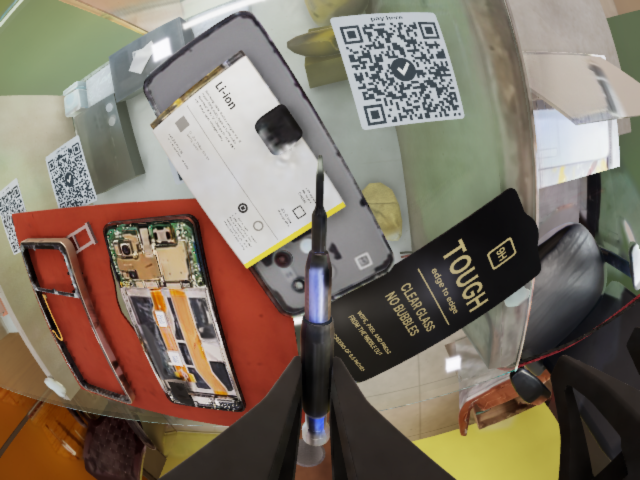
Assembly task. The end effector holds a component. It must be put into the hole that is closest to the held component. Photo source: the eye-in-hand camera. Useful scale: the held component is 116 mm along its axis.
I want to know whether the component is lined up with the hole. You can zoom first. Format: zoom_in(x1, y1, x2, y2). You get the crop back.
zoom_in(240, 350, 370, 480)
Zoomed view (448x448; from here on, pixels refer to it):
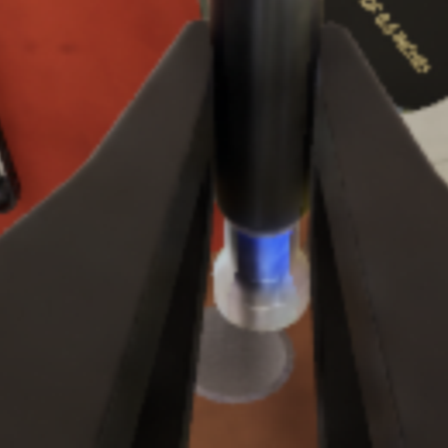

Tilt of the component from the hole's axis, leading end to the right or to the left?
right

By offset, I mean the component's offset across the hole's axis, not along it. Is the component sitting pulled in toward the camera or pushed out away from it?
Pulled in toward the camera, 5.5 mm.

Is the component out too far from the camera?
No

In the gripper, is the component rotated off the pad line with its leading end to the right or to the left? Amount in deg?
right, 1 degree
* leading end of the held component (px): [261, 296]
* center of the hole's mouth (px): [231, 352]
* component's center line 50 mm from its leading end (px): [264, 30]
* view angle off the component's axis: 33 degrees
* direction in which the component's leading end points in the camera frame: [-0.01, 0.95, 0.32]
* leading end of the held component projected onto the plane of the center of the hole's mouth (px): [251, 384]
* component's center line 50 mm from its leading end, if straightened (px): [291, 35]
